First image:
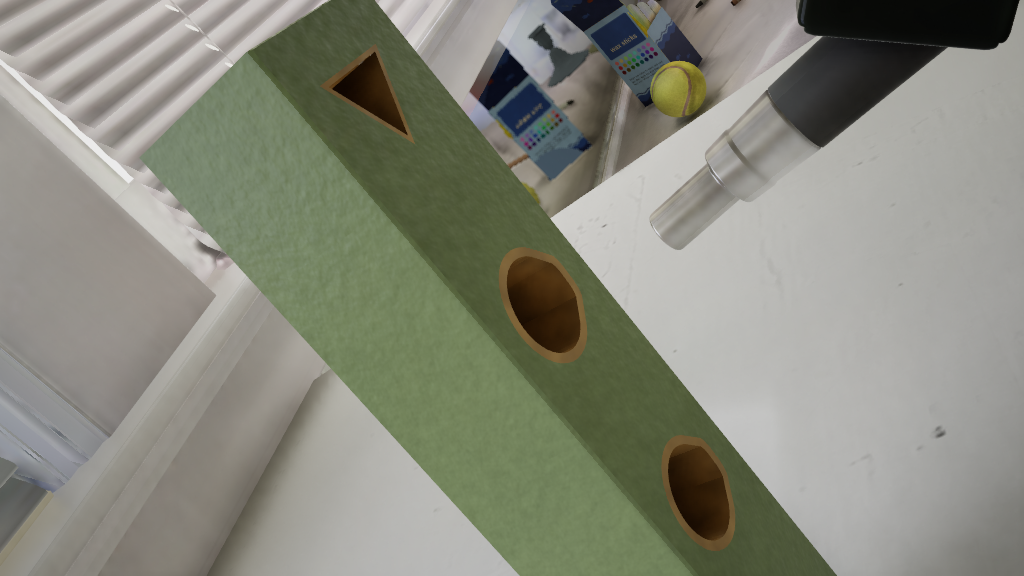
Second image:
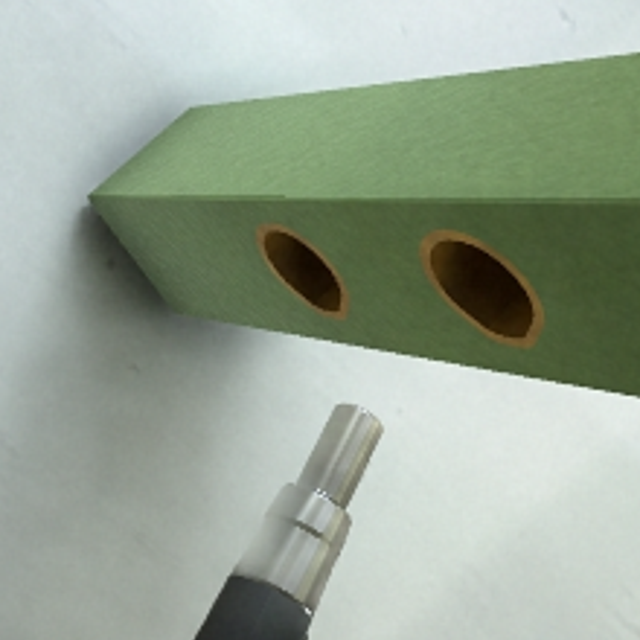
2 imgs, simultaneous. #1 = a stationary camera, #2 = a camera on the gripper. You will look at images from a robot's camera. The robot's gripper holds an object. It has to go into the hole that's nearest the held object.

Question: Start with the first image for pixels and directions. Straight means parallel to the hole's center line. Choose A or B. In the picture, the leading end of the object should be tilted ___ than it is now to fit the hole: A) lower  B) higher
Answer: B

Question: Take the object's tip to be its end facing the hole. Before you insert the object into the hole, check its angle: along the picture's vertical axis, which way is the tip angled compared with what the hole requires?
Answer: Down
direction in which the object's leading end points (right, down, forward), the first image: [-0.65, 0.61, 0.46]
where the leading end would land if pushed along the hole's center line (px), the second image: (481, 279)

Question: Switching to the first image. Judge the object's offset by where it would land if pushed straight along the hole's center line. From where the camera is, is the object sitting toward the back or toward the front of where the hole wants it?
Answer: front

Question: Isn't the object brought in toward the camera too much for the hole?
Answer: Yes
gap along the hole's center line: 0.023 m
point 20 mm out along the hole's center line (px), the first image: (652, 244)
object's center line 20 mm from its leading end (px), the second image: (279, 578)
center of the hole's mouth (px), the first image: (545, 302)
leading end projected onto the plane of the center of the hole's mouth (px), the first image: (536, 303)
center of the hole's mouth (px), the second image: (482, 290)
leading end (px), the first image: (664, 233)

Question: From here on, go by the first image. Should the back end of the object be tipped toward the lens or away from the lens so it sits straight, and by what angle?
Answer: Toward the lens, 8°

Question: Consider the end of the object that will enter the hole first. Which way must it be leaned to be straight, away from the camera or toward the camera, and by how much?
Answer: Away from the camera, 8°
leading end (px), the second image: (359, 416)
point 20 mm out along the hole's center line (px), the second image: (380, 405)
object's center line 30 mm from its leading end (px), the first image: (846, 72)
